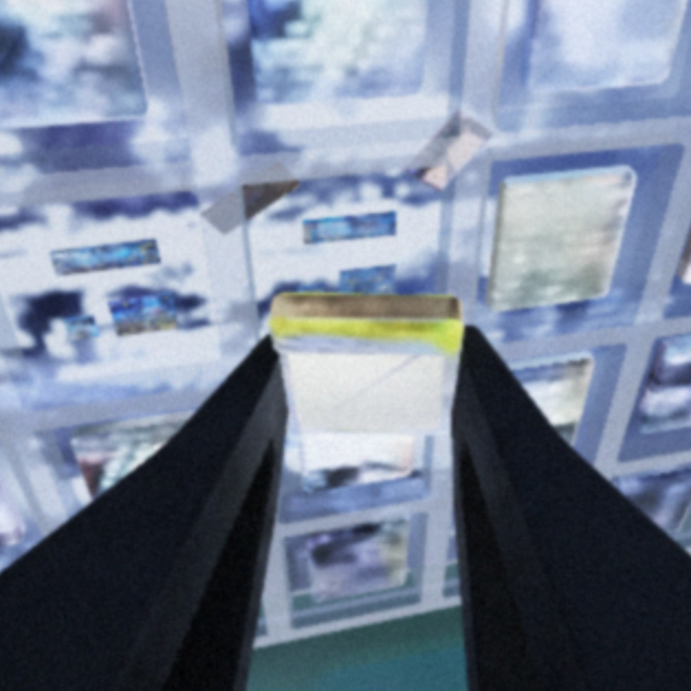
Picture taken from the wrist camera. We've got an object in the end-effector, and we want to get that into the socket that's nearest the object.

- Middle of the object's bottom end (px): [371, 353]
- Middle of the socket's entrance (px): [351, 278]
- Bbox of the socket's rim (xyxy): [235, 164, 457, 378]
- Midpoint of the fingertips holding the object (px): [371, 359]
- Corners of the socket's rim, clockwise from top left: [235, 185], [457, 164], [441, 352], [259, 378]
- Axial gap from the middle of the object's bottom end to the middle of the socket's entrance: 21.6 mm
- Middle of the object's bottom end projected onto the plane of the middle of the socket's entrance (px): [351, 258]

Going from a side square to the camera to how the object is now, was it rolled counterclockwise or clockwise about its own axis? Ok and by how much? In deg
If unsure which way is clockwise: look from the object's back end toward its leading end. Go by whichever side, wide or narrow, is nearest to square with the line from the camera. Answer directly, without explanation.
Counterclockwise, 4°

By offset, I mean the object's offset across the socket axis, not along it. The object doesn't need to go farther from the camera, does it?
Yes, it does.

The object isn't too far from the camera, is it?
No, it isn't.

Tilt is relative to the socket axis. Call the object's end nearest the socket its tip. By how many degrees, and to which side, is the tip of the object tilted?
13° to the right

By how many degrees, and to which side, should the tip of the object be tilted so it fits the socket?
13° to the left

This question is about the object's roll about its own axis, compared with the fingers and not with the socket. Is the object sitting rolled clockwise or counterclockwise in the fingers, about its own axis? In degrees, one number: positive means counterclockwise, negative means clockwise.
3

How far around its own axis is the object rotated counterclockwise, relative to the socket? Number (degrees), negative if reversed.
3

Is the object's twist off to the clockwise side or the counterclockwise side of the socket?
counterclockwise

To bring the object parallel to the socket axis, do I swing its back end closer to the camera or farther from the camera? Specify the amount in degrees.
Closer, 8°
